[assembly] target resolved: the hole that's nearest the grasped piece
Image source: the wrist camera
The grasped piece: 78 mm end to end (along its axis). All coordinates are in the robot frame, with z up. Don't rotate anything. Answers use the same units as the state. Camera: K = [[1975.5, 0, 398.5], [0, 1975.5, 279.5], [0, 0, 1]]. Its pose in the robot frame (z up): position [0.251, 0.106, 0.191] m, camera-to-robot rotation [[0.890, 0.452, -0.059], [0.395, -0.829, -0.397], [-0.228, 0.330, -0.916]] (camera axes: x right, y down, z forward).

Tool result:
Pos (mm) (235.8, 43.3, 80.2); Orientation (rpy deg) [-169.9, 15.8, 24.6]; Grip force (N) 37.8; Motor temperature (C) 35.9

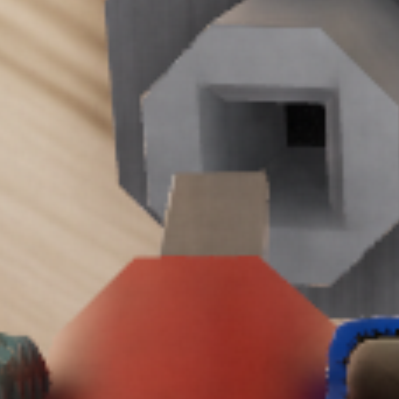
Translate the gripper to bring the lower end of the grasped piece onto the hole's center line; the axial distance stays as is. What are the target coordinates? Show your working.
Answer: Now at (235.8, 43.3, 80.2)
Move by (-0.3, 0.0, 0.0)
x: 235.8 - 0.3 = 235.5
y: 43.3 + 0.0 = 43.3
z: 80.2 + 0.0 = 80.2
So: (235.5, 43.3, 80.2)
